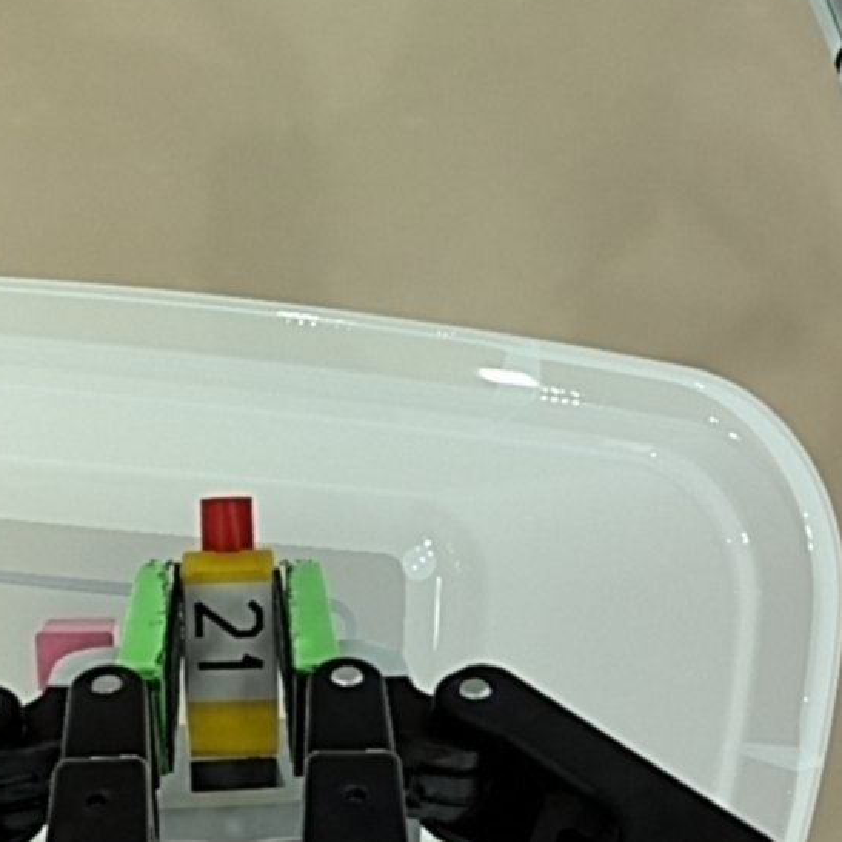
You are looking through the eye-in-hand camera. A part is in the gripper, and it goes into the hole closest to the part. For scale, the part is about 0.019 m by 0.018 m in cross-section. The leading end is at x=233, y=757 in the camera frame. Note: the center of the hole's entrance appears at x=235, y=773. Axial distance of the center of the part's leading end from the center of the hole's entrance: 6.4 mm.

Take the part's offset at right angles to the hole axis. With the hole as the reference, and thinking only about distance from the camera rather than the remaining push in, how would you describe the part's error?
Closer to the camera than the target
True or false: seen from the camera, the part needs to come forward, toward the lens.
False
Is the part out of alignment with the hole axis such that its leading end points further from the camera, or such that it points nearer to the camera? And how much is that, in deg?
5 degrees nearer
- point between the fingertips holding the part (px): x=229, y=610
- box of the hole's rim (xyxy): [189, 756, 286, 792]
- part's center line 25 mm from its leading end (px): x=230, y=644
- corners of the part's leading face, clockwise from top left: x=189, y=755, x=277, y=753, x=278, y=758, x=188, y=760
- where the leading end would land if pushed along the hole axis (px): x=234, y=783
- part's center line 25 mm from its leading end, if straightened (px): x=230, y=645
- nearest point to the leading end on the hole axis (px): x=235, y=747
